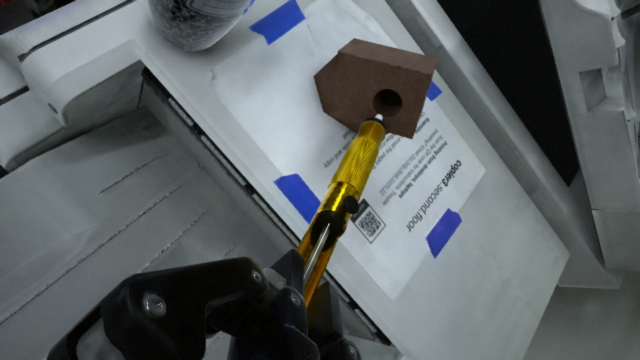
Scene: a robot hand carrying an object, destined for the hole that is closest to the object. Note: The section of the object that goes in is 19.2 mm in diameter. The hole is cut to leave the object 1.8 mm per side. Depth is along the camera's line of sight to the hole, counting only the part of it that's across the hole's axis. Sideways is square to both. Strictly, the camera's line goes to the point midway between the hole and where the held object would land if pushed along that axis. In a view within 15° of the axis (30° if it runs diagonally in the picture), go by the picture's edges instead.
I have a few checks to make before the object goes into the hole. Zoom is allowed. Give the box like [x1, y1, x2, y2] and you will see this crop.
[340, 60, 440, 160]
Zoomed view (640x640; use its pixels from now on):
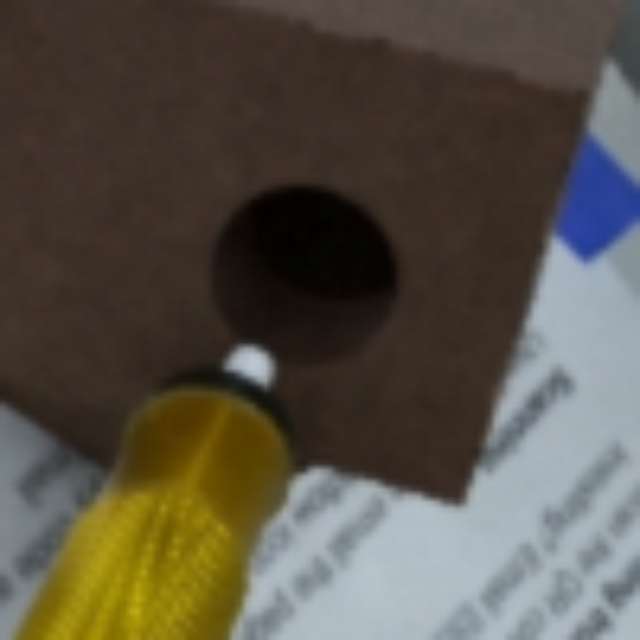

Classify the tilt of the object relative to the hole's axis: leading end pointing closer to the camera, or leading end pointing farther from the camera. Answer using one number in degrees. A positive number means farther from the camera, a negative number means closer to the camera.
-6

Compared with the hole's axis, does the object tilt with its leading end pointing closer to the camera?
yes

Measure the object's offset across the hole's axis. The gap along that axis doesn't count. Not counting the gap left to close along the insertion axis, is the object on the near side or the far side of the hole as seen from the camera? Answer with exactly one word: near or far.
far
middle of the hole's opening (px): (302, 277)
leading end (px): (251, 365)
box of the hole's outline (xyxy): [209, 185, 397, 366]
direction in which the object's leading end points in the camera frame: [0.33, -0.59, 0.74]
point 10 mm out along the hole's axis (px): (285, 306)
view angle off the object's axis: 31°
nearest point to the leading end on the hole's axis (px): (285, 306)
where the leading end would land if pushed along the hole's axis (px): (268, 336)
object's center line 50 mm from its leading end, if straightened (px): (148, 543)
